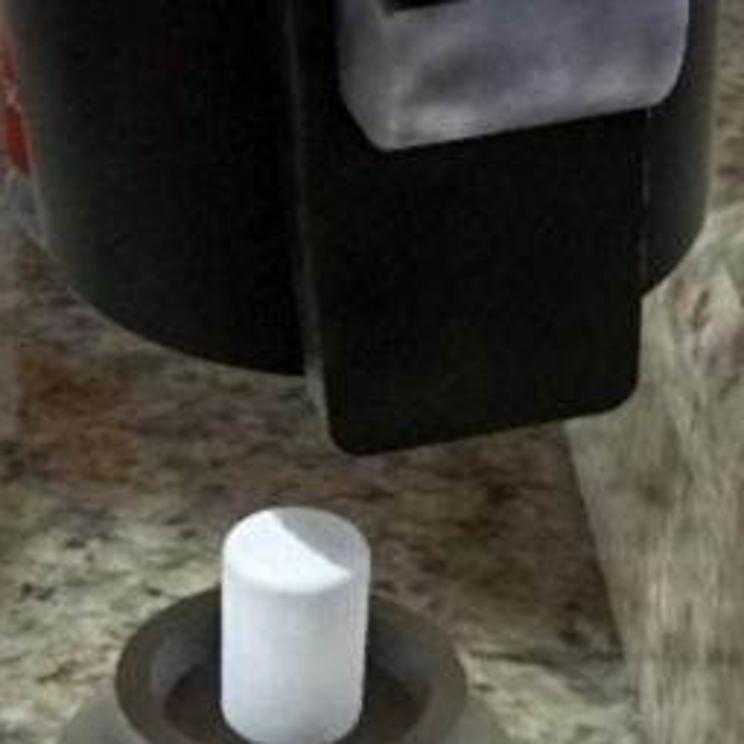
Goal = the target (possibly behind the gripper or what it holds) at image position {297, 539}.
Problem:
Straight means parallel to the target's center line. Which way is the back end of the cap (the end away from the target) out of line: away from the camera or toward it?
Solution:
Toward it
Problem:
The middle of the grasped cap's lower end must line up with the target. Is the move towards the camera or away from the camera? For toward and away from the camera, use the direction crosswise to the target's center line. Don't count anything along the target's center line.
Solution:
towards
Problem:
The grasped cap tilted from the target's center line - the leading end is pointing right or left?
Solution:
right
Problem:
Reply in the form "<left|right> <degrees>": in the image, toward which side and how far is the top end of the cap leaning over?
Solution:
left 6
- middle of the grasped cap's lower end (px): x=375, y=186
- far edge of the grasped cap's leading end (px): x=375, y=30
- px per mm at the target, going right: 12.3
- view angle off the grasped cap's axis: 60°
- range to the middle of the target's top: 17.9 cm
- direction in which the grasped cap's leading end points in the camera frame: [0.03, 0.72, 0.69]
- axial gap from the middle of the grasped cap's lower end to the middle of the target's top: 27.0 mm
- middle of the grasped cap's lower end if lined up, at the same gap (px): x=308, y=231
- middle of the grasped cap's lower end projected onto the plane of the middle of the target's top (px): x=359, y=486
